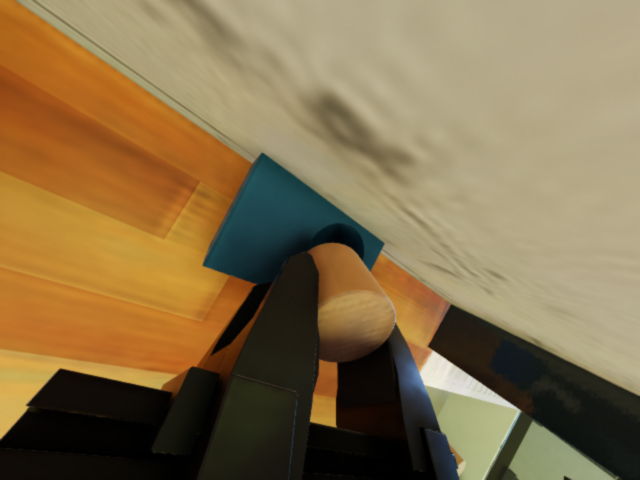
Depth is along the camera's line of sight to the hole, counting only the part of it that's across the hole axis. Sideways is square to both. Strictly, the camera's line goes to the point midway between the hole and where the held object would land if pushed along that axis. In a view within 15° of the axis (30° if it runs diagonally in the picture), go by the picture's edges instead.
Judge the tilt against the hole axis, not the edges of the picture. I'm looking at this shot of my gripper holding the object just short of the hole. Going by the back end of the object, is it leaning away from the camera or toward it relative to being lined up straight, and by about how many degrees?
Toward the camera, 3°

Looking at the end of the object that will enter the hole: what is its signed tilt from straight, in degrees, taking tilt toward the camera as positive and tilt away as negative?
-3°

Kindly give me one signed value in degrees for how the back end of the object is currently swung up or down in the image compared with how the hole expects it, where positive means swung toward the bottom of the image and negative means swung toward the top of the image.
+18°

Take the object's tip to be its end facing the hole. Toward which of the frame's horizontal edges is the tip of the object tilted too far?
Toward the top edge

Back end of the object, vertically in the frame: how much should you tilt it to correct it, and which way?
18°, up

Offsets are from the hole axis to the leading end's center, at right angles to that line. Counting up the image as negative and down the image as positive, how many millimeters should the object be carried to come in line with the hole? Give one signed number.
-8 mm

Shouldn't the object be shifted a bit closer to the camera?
No

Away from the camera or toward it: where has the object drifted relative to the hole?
Toward it

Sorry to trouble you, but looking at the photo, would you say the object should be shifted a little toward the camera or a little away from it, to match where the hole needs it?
away
